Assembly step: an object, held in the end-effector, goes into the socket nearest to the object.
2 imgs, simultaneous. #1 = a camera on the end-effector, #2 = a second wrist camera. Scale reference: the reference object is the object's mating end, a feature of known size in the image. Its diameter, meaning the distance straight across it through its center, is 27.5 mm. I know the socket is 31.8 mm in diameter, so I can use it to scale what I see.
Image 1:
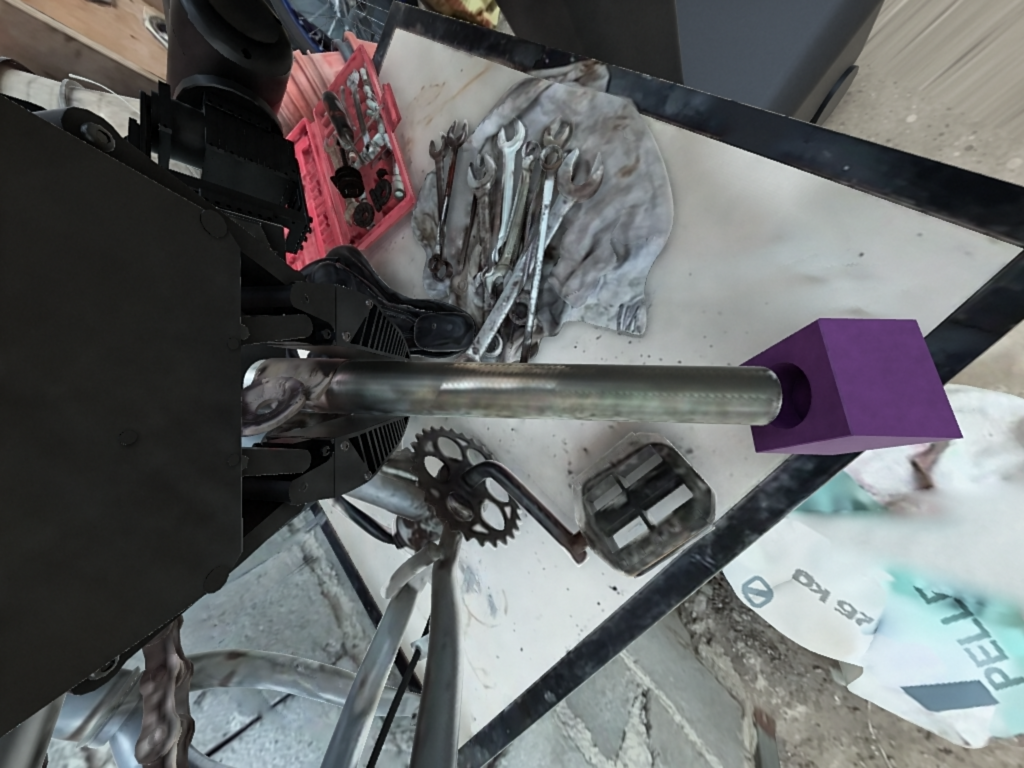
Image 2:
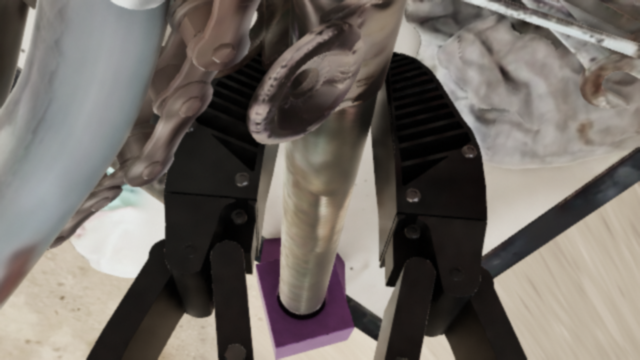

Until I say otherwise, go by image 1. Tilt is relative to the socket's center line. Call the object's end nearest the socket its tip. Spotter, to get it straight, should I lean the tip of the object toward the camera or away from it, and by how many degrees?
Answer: Away from the camera, 2°
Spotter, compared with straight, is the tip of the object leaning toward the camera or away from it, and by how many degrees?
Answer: Toward the camera, 2°
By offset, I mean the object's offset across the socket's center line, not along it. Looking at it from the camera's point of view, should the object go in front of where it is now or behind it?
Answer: behind
